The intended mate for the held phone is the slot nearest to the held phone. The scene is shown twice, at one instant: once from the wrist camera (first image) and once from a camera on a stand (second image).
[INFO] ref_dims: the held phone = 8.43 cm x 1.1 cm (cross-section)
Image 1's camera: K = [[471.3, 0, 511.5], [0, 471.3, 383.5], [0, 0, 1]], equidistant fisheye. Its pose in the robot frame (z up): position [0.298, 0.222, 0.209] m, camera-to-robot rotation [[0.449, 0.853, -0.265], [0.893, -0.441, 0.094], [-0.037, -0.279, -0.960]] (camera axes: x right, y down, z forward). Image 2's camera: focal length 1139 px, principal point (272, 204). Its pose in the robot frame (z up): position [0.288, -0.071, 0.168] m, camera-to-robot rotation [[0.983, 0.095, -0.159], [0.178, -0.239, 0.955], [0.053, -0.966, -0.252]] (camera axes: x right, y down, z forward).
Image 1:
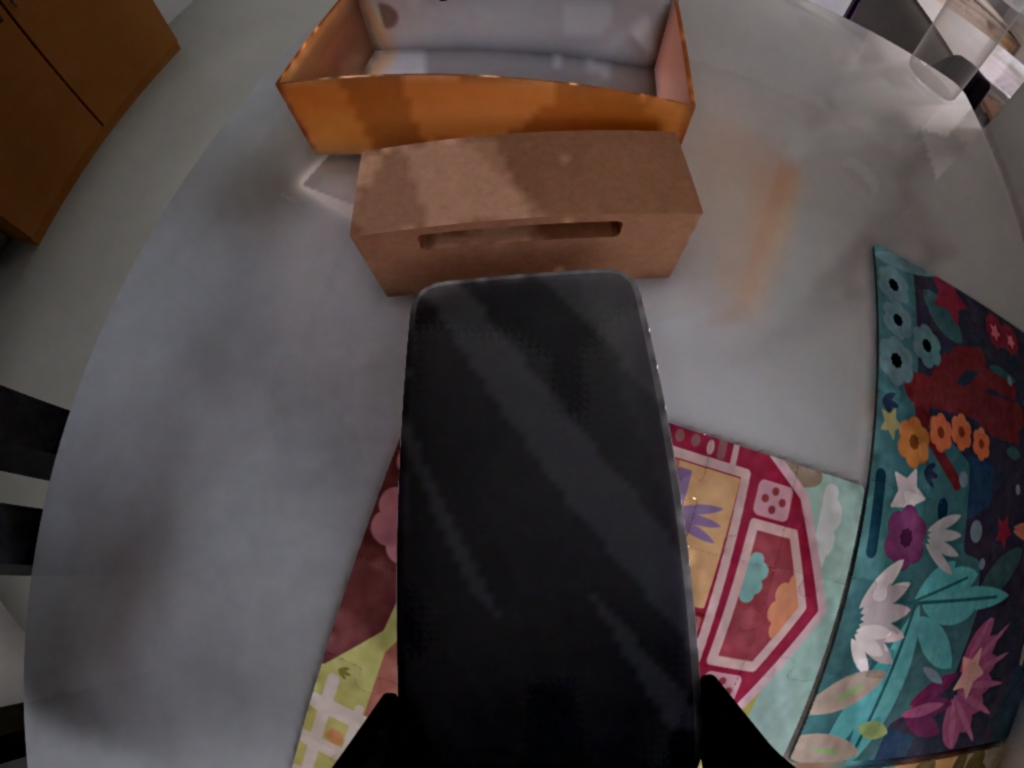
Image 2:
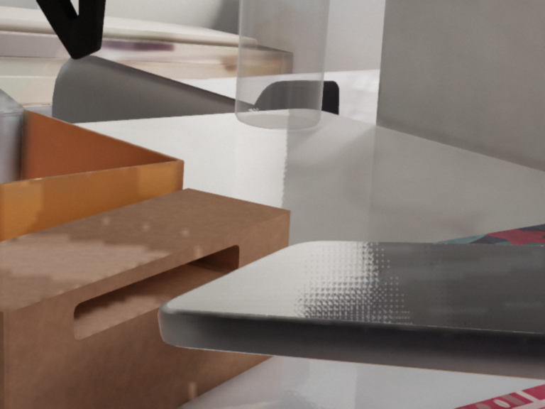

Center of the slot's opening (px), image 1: (520, 233)
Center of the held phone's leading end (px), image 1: (523, 280)
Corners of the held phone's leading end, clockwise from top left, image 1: (427, 281), (618, 265), (615, 283), (433, 297)
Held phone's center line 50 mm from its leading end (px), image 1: (532, 401)
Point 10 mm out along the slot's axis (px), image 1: (522, 253)
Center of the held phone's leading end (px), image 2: (229, 287)
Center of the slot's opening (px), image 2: (164, 288)
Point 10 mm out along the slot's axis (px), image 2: (188, 295)
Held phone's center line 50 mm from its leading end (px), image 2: (368, 294)
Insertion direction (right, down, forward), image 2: [-0.83, -0.18, 0.52]
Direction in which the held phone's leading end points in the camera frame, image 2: [-0.82, 0.00, 0.57]
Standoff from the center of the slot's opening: 26.1 mm
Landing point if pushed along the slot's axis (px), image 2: (163, 269)
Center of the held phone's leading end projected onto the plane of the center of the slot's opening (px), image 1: (518, 224)
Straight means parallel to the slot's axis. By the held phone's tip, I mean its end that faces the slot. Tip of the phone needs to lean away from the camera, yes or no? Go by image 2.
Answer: No
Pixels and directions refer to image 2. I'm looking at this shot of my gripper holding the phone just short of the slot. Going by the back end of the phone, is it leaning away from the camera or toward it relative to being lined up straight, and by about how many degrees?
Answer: Toward the camera, 5°
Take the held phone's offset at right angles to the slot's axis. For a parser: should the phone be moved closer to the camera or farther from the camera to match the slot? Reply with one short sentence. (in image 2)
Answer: It should be moved farther from the camera.
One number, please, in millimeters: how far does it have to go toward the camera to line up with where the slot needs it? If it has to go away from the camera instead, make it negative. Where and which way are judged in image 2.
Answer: -2.9 mm
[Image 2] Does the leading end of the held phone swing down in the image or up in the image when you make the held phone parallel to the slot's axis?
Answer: Up
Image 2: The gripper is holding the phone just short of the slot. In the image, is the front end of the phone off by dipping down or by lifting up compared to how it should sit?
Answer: down
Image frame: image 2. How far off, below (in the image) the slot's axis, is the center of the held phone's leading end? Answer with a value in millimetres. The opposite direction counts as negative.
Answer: -5.8
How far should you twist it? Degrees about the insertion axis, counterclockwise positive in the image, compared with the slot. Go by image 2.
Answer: -2
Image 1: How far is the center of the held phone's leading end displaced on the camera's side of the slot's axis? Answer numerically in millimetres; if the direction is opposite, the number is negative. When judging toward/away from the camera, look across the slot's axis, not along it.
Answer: 6.5
